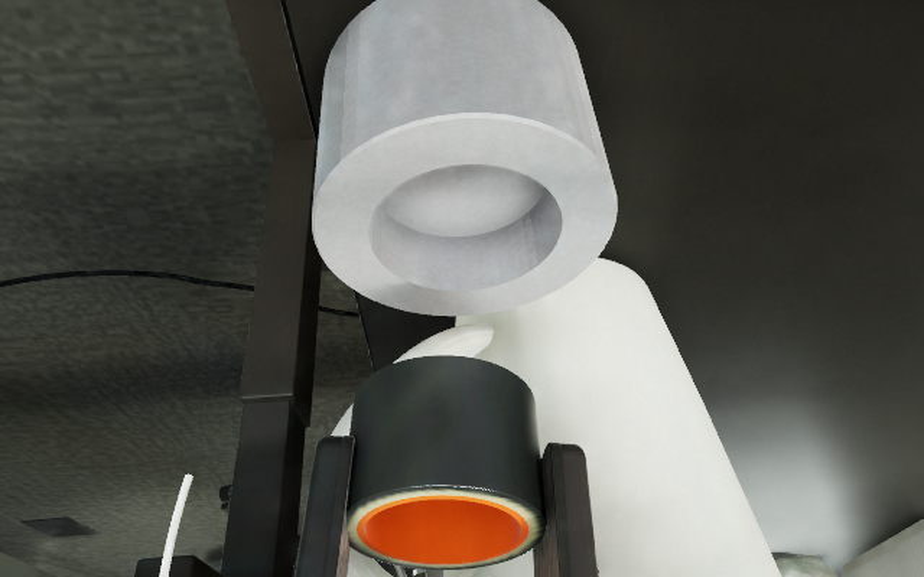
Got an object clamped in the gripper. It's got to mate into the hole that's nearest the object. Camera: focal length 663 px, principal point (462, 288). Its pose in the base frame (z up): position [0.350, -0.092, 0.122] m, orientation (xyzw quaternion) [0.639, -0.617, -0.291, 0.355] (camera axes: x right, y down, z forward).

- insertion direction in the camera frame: [-0.07, -0.81, 0.58]
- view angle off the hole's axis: 50°
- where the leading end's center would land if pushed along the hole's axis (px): (438, 304)
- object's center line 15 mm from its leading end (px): (443, 478)
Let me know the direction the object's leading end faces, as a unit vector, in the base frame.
[-0.12, -0.07, -0.99]
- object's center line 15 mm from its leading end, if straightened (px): (448, 482)
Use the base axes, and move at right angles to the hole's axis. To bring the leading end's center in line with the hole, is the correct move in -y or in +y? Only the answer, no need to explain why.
-y
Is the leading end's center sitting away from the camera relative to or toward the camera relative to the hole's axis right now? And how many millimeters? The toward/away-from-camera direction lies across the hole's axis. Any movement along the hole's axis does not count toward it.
23 mm away
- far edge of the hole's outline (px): (468, 290)
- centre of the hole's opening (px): (466, 235)
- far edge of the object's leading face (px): (448, 452)
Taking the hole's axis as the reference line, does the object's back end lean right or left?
left
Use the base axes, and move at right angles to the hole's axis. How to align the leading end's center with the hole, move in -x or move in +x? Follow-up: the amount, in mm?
24 mm +x
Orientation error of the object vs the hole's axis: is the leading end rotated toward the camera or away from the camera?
away
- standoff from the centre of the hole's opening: 25 mm
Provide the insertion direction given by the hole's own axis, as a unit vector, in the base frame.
[0.00, 0.00, -1.00]
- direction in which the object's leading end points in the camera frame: [-0.01, -0.74, 0.67]
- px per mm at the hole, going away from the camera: 3.4
